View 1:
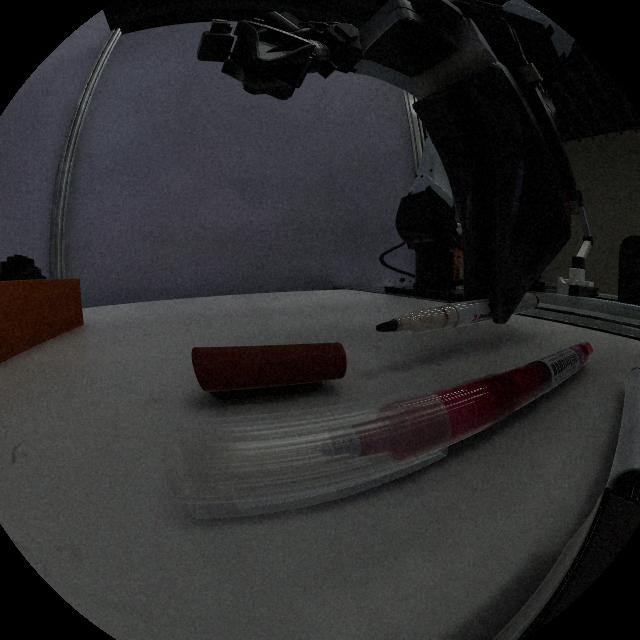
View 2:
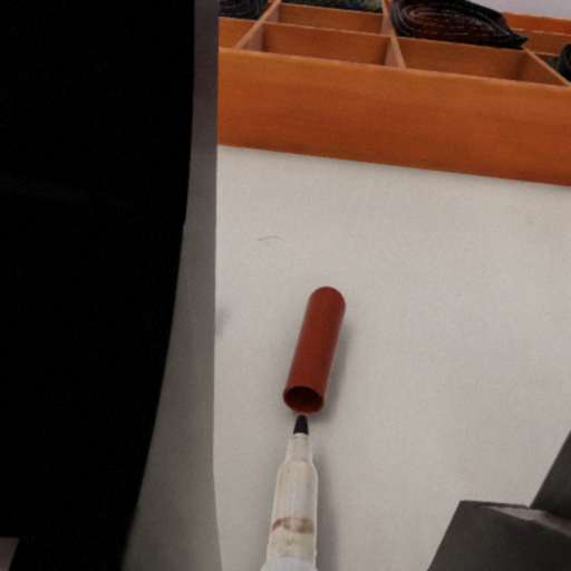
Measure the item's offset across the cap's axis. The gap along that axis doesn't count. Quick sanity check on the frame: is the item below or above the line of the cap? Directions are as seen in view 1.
Above

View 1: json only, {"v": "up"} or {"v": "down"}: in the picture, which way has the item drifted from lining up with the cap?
{"v": "up"}

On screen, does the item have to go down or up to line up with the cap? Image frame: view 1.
Down

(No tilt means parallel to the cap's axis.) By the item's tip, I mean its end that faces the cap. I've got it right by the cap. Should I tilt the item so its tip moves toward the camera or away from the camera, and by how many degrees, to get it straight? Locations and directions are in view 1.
Tip away from the camera, 6°

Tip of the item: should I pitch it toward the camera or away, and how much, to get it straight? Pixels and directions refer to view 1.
Away, 6°

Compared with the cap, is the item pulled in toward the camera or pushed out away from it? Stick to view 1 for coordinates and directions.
Pulled in

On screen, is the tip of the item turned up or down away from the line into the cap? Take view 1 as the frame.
down
